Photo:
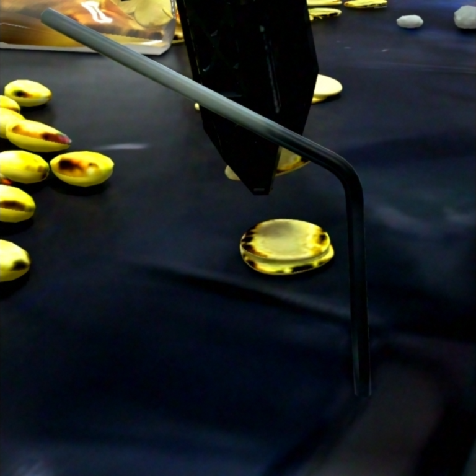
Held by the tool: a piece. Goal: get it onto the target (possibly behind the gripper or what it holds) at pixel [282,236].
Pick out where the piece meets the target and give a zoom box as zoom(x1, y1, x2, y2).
zoom(180, 150, 360, 330)
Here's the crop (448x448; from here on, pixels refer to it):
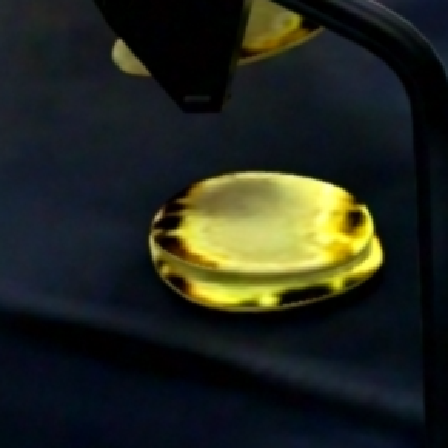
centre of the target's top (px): (254, 214)
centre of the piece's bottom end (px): (223, 43)
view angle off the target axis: 66 degrees
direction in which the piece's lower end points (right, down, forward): [0.22, 0.91, 0.34]
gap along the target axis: 25.0 mm
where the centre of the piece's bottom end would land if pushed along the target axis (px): (226, 199)
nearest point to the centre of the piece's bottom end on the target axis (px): (252, 55)
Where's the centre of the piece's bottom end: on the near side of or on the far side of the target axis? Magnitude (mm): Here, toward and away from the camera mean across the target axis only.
5.5 mm to the far side
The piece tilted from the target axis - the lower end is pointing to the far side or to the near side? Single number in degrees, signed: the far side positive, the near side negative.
-3
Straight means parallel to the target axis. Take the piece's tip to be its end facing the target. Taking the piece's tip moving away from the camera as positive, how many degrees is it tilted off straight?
-3°
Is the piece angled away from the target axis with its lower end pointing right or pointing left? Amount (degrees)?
11 degrees right
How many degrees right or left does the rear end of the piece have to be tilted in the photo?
11° right.
